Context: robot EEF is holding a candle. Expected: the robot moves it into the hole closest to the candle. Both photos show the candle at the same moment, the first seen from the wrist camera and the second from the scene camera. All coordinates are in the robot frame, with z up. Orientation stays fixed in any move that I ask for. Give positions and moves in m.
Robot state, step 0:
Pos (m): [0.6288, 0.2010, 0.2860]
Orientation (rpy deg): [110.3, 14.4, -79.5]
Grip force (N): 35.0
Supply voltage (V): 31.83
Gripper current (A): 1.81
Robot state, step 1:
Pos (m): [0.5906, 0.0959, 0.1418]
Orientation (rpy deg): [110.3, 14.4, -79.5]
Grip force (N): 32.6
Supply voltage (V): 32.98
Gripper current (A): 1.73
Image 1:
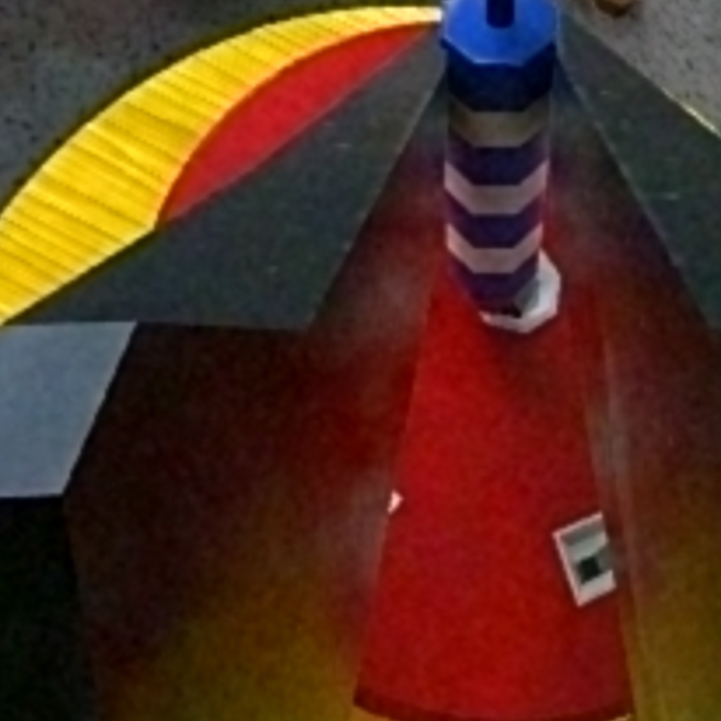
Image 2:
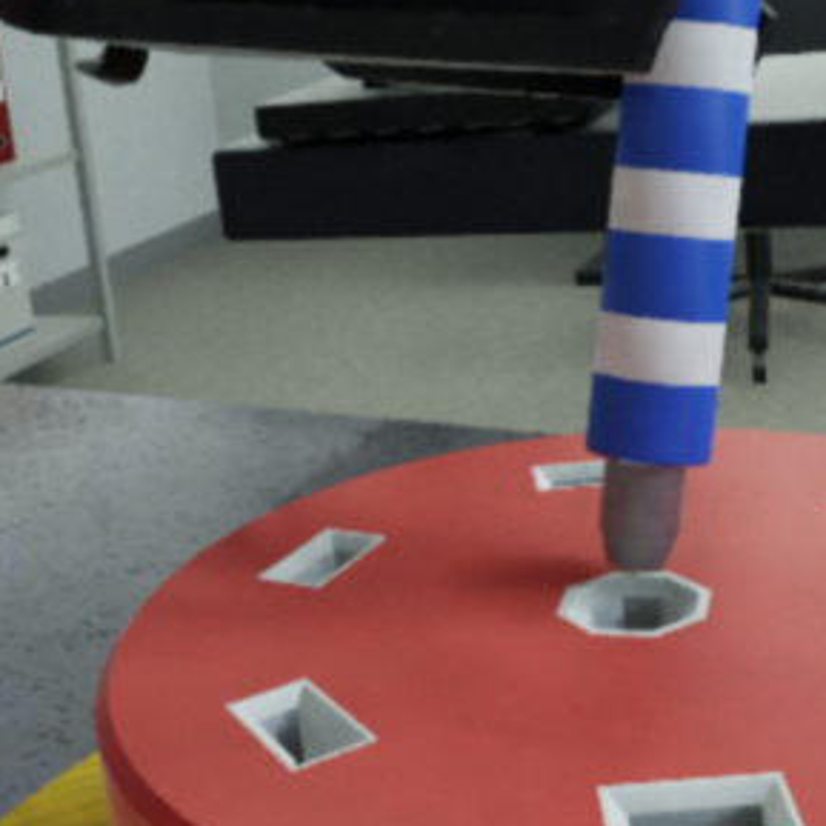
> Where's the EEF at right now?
[0.5906, 0.0959, 0.1418]
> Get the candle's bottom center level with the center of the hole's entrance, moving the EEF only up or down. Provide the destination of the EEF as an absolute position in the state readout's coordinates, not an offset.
[0.5906, 0.0959, 0.1401]
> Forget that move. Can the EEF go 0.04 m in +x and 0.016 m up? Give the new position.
[0.6306, 0.0959, 0.1578]
